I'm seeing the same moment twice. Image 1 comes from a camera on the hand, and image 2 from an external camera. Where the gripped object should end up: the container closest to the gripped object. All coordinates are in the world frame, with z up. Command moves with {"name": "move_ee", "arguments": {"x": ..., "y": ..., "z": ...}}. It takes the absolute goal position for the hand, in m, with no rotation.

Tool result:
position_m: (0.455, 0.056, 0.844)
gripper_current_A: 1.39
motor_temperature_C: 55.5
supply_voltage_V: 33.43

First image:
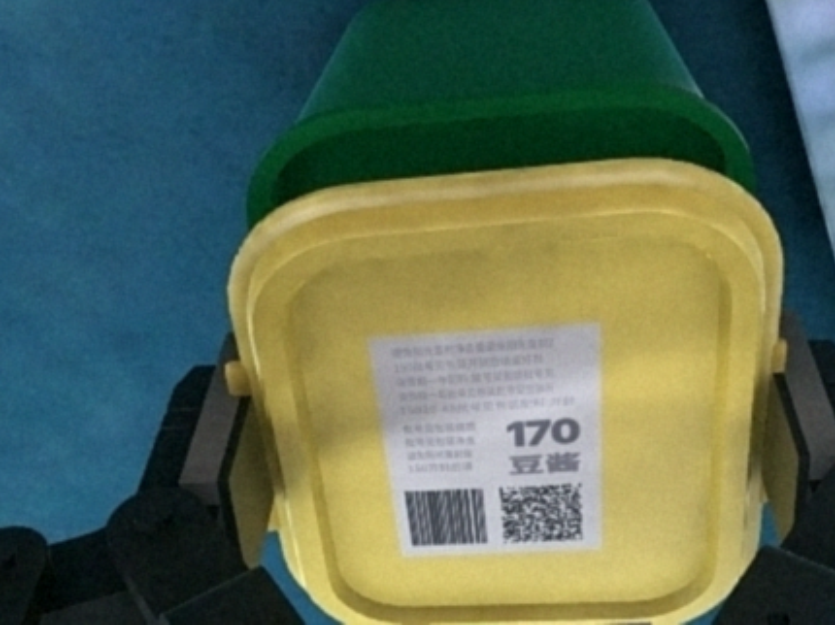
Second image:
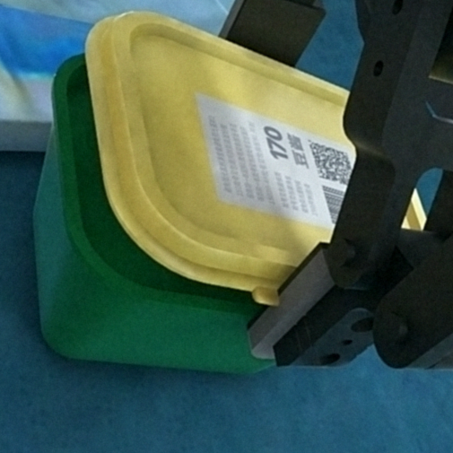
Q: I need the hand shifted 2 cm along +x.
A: {"name": "move_ee", "arguments": {"x": 0.475, "y": 0.056, "z": 0.844}}
